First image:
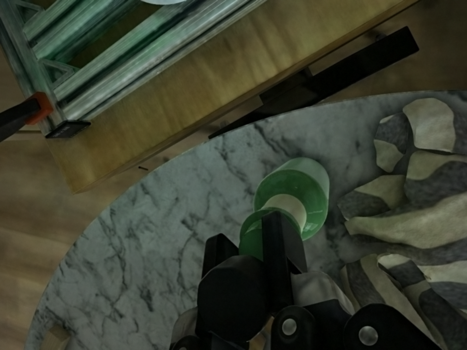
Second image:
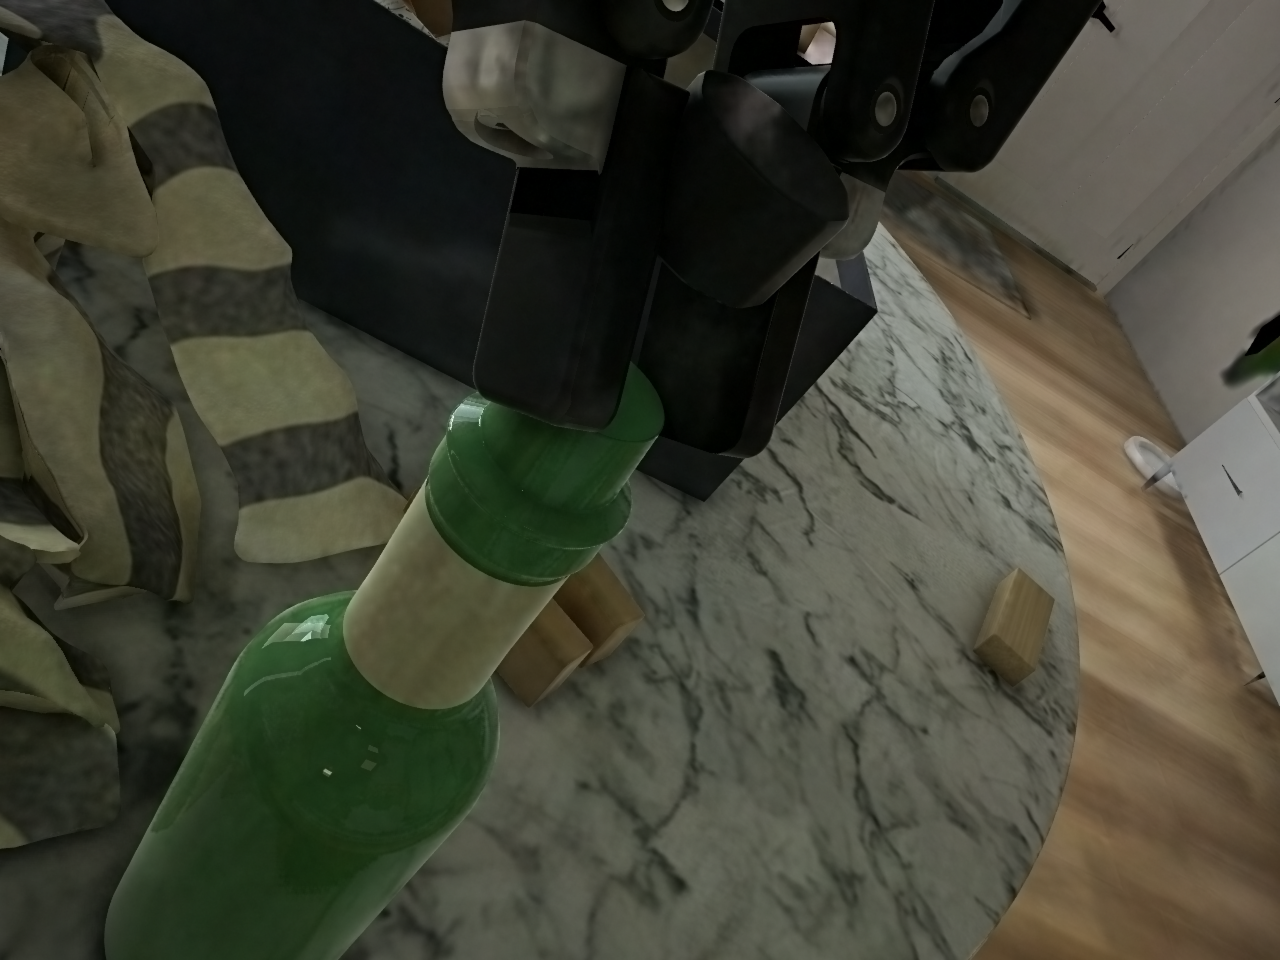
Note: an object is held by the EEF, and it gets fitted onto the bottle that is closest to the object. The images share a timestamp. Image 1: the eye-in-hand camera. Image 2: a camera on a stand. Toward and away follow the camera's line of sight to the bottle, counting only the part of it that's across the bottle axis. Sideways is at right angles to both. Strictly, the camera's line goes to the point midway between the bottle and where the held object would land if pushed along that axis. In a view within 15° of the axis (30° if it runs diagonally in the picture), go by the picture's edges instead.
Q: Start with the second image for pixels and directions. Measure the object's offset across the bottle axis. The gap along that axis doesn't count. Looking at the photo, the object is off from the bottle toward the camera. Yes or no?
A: No

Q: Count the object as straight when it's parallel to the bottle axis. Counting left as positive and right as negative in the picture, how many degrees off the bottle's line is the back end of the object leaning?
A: -8°

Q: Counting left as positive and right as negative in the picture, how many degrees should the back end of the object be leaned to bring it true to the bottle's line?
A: 8°

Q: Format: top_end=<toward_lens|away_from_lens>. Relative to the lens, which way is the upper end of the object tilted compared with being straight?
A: top_end=toward_lens

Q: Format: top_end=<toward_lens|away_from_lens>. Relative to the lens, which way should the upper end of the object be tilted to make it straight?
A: top_end=away_from_lens
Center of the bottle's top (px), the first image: [262, 252]
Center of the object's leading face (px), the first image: [247, 287]
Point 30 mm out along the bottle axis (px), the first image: [241, 289]
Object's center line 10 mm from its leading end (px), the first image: [235, 299]
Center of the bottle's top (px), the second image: [598, 384]
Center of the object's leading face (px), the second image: [693, 235]
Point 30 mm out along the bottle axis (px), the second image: [731, 193]
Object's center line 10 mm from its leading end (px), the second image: [750, 174]
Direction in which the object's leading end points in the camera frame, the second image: [-0.61, 0.54, 0.59]
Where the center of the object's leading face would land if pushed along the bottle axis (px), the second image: [600, 369]
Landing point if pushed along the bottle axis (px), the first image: [262, 261]

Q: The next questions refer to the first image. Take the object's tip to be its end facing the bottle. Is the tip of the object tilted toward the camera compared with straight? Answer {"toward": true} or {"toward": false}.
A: {"toward": false}

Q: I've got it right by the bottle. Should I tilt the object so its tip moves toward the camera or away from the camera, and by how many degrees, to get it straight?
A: Tip toward the camera, 2°

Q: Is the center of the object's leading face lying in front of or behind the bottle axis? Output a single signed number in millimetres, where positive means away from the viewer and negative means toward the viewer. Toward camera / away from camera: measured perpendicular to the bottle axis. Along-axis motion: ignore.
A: +3
